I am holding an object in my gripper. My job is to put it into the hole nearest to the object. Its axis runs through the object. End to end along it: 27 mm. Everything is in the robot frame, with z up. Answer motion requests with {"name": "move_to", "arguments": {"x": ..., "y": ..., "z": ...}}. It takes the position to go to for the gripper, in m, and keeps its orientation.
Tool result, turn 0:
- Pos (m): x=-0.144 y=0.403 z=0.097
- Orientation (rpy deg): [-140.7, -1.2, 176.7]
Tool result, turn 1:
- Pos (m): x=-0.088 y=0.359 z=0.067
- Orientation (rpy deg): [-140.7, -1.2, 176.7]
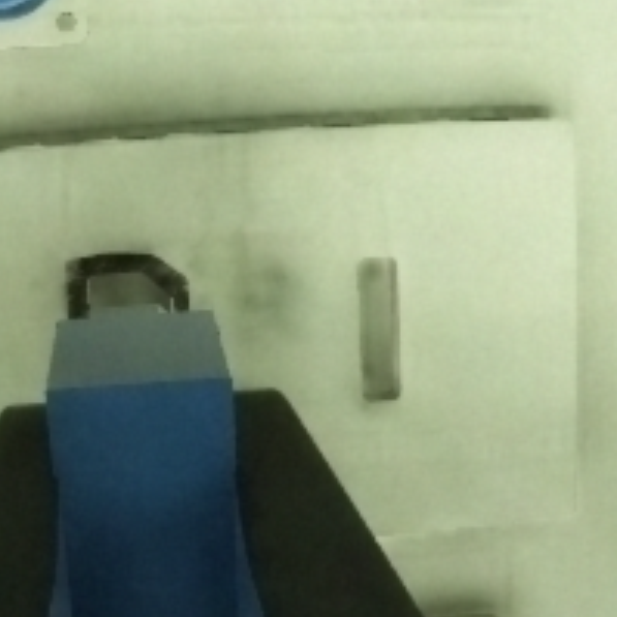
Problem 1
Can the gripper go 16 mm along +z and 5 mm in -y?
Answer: {"name": "move_to", "arguments": {"x": -0.088, "y": 0.354, "z": 0.083}}
